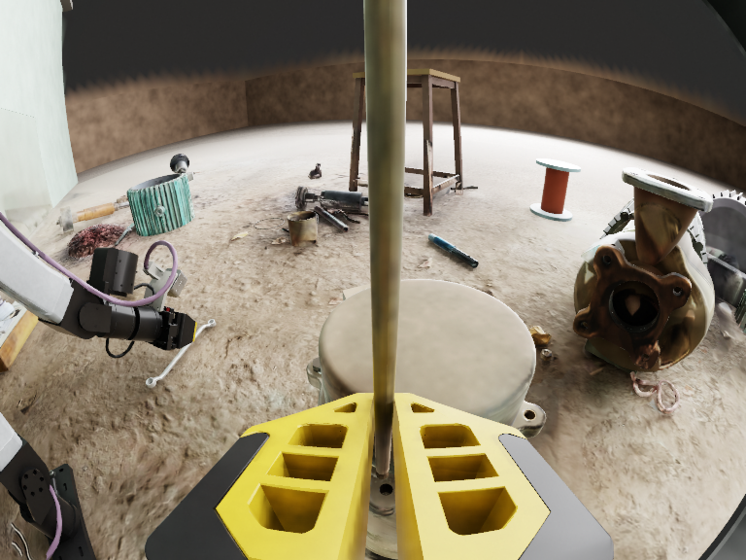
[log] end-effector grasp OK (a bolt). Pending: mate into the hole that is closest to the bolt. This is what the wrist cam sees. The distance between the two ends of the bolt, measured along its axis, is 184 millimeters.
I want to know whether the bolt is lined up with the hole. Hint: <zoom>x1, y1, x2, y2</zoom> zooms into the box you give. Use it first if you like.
<zoom>320, 420, 420, 520</zoom>
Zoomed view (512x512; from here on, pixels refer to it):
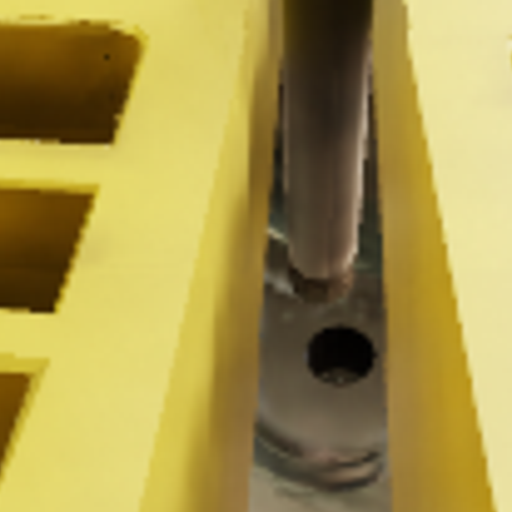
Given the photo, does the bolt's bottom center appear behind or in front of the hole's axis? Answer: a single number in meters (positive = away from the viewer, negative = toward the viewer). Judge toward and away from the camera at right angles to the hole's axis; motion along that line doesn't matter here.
+0.0037
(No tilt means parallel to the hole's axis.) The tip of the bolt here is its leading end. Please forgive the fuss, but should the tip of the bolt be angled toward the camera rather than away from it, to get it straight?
Yes
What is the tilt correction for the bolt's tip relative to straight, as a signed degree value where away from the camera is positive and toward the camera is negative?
-8°
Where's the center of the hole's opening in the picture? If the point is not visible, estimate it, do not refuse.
[340, 355]
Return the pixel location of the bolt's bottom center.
[321, 277]
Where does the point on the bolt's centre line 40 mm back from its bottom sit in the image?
[325, 83]
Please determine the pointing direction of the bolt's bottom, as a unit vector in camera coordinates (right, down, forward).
[0.02, 0.78, 0.62]
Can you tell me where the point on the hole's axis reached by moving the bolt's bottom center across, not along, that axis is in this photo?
[341, 316]
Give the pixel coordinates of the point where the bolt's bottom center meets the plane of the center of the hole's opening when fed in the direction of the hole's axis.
[320, 318]
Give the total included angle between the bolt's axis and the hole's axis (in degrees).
8 degrees
